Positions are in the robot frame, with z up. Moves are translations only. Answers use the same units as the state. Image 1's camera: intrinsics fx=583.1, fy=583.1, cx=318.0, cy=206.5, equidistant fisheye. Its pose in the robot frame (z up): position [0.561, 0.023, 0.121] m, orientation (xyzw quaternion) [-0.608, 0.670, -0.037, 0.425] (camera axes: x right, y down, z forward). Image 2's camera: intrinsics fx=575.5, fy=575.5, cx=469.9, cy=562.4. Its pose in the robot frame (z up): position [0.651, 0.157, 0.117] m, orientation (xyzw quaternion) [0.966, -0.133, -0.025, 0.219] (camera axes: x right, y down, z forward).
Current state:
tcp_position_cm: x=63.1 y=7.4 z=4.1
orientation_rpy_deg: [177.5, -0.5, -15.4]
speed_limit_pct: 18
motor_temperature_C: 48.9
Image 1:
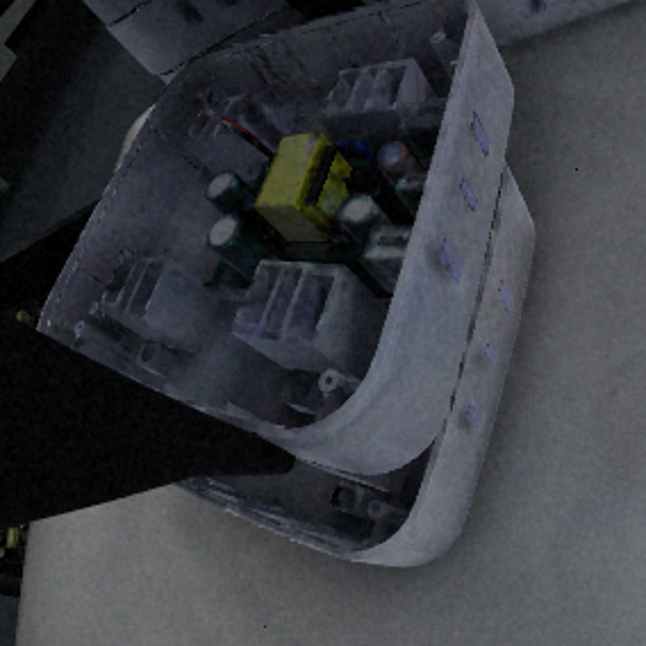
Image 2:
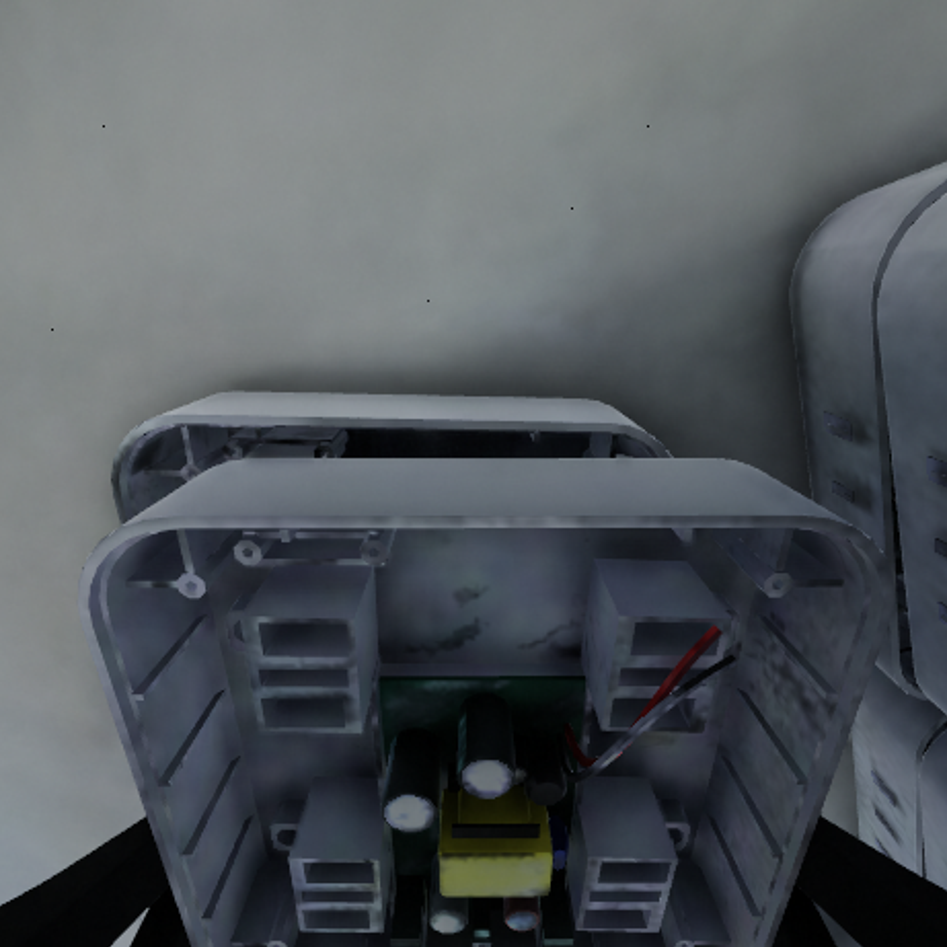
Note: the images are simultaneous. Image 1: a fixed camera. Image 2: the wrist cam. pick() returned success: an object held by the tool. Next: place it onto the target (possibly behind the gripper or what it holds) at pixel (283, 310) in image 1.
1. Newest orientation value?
[177.5, -0.5, -15.4]
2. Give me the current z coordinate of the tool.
4.1 cm
